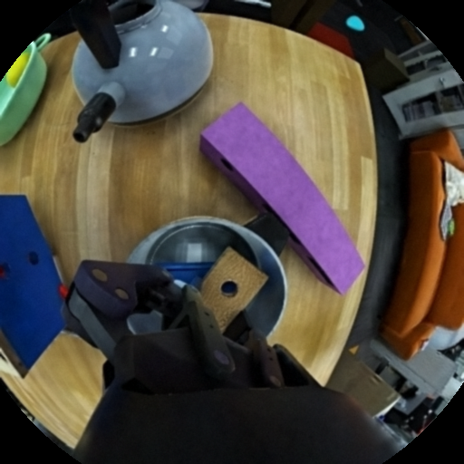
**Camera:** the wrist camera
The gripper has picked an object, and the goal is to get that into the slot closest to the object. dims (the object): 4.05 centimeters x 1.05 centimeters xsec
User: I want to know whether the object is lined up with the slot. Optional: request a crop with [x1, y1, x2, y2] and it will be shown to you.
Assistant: [160, 170, 310, 320]
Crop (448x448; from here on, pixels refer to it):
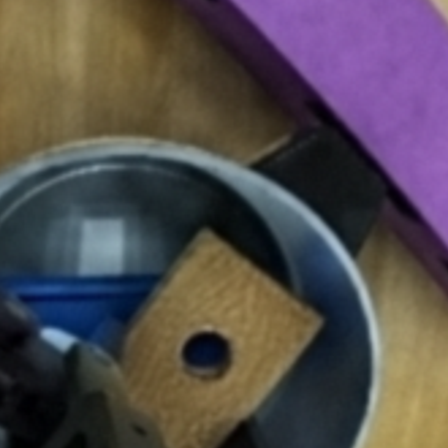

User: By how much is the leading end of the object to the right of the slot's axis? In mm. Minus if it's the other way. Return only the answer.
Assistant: +0.3

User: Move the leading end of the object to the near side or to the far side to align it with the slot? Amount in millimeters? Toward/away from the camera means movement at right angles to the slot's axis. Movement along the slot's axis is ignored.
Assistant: Can't tell exactly from this view: probably between 6.0 mm to the near side and 8.0 mm to the far side. A closer look or another angle would help.

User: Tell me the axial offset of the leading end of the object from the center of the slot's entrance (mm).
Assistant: 40.9 mm

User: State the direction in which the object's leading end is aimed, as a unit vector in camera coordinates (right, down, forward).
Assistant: [0.61, -0.79, 0.06]

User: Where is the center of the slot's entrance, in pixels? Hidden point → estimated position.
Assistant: (366, 164)

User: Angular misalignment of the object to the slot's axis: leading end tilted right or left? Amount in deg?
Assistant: left, 7°

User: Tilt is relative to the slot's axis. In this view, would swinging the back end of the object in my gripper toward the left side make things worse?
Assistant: No

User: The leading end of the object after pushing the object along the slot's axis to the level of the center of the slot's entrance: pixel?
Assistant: (369, 162)

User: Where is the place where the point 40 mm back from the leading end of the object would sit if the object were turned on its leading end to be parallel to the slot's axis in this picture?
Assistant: (161, 376)

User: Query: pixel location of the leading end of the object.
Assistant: (265, 272)

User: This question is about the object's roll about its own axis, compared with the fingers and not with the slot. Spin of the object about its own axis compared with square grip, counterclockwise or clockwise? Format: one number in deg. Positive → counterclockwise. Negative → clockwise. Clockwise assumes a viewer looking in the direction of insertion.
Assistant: +1

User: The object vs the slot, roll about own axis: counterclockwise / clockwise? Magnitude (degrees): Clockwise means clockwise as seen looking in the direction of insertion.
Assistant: counterclockwise, 10°

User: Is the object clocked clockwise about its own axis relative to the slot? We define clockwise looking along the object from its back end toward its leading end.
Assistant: no

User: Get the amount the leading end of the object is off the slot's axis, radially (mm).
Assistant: 4.3 mm
